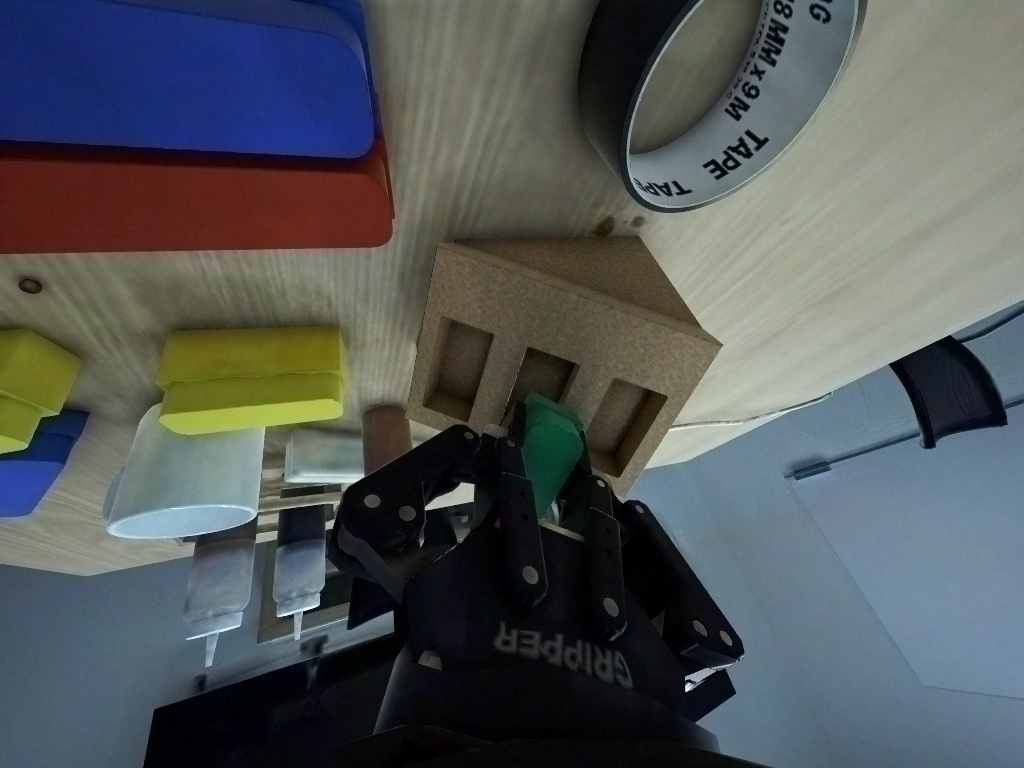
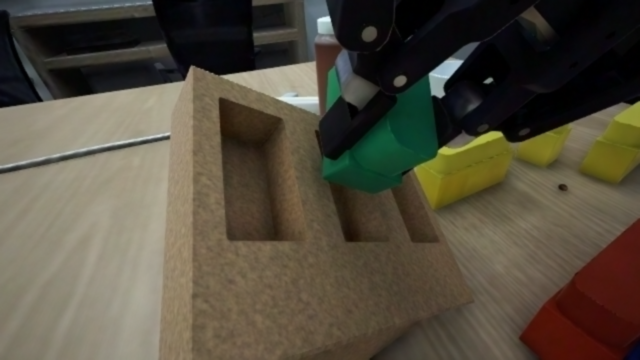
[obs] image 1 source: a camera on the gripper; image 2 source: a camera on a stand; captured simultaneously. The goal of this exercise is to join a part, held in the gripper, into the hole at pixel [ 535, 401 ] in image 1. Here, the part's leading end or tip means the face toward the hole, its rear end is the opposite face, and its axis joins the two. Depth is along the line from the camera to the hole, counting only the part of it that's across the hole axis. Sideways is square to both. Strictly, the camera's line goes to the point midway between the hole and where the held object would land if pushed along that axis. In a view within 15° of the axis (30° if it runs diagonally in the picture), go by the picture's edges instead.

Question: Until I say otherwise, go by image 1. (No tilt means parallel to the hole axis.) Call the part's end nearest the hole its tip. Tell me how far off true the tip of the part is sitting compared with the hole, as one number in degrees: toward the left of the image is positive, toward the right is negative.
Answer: 9.1°

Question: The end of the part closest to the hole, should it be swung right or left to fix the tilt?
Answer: It should be swung right.

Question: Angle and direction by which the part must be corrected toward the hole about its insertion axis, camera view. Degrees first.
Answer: 9.5° counterclockwise

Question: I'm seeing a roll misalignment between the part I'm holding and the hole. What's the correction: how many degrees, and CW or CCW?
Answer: 9.5° CCW

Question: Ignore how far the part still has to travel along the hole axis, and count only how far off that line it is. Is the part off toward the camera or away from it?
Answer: away

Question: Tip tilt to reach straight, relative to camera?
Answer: 12.8° toward the camera.

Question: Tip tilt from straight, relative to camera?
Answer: 12.8° away from the camera.

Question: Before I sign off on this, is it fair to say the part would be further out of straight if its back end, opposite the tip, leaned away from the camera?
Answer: No
